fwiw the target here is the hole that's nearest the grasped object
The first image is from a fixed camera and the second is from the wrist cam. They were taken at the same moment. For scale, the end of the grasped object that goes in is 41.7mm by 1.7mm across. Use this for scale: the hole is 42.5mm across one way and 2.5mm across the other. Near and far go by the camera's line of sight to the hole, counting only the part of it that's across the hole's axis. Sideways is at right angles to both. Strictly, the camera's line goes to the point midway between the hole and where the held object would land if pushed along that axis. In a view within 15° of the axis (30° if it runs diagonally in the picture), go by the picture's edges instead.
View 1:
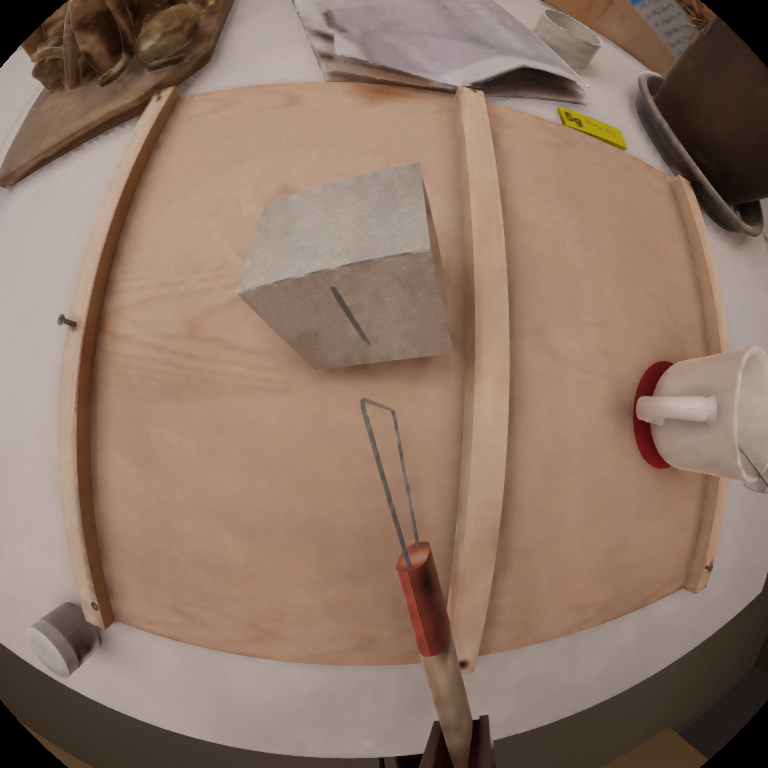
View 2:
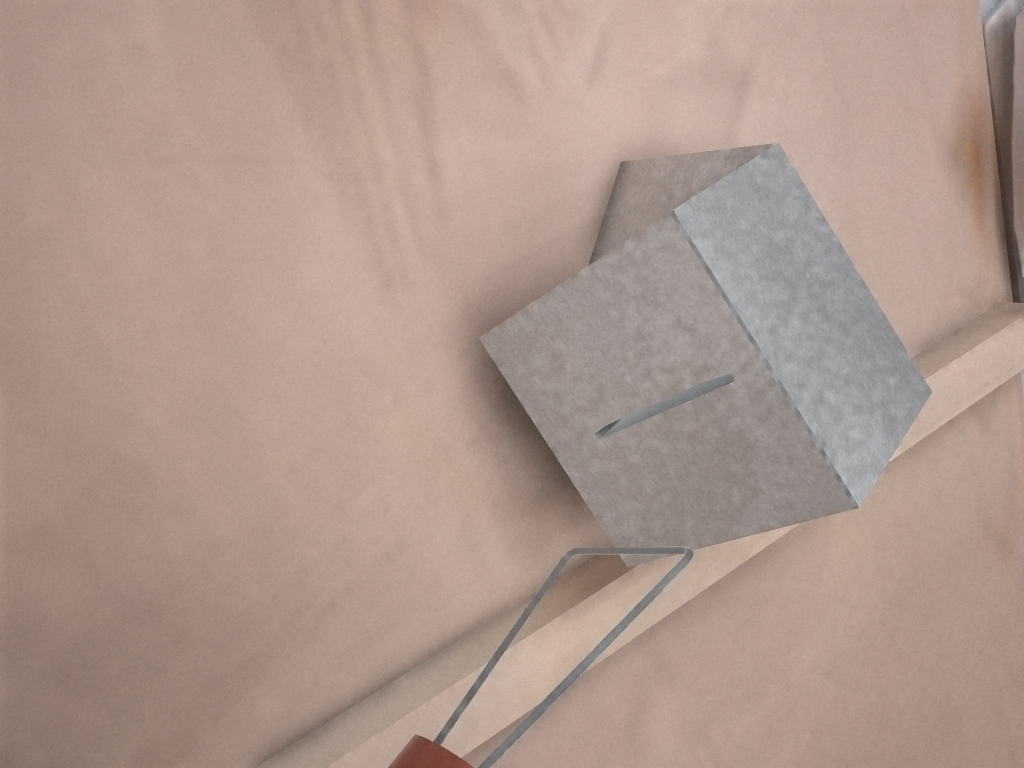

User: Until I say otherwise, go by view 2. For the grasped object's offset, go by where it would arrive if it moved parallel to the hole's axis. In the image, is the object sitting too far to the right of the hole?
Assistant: Yes

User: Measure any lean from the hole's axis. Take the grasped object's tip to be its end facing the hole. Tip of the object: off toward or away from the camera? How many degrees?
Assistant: Toward, 17°

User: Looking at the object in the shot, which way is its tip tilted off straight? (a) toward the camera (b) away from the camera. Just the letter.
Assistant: a
